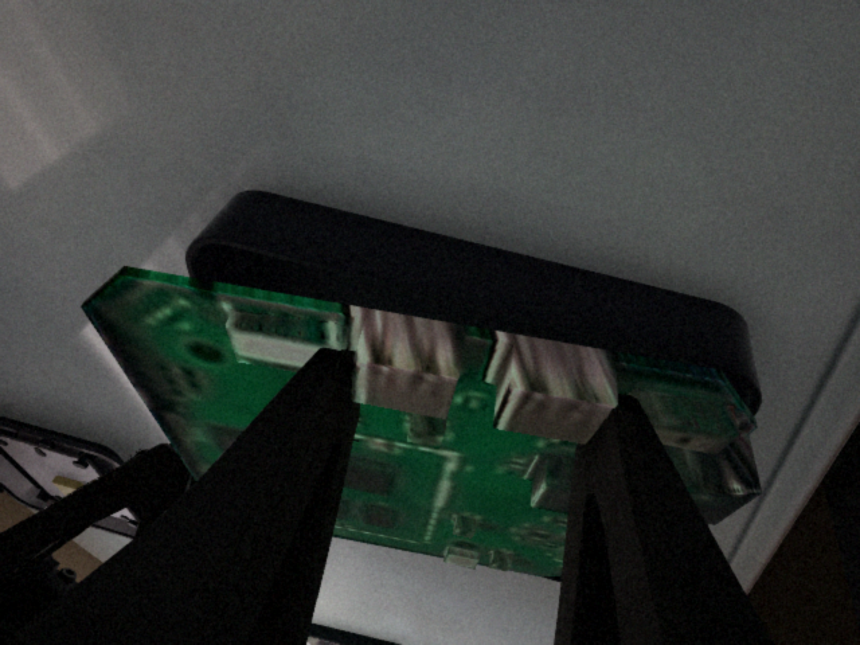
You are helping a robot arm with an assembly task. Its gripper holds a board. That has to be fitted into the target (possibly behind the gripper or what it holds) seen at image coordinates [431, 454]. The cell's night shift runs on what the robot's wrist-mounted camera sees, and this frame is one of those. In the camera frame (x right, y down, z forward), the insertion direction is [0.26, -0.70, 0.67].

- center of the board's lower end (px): (402, 469)
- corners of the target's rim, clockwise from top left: (181, 232), (775, 385), (581, 587), (259, 488)
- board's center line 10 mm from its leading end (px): (392, 516)
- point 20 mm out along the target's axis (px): (408, 531)
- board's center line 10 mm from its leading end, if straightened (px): (387, 514)
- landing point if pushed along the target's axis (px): (419, 416)
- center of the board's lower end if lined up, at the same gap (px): (415, 506)
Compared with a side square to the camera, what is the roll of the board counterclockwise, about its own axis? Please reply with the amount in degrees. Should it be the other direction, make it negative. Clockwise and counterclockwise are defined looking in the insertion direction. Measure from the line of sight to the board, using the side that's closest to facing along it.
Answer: +3
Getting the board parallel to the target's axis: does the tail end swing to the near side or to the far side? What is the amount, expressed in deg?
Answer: near side, 4°
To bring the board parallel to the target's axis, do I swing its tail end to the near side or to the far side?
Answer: near side
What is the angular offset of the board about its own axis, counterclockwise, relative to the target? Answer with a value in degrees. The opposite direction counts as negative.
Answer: 0
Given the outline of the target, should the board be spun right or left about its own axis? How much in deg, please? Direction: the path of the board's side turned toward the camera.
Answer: 0°
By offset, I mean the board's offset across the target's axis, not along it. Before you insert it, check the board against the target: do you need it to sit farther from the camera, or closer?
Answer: Farther
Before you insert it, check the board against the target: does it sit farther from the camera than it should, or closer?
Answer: Closer
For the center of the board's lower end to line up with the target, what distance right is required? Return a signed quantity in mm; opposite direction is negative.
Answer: +5.3
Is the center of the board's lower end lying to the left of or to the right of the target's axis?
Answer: left
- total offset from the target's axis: 16.1 mm
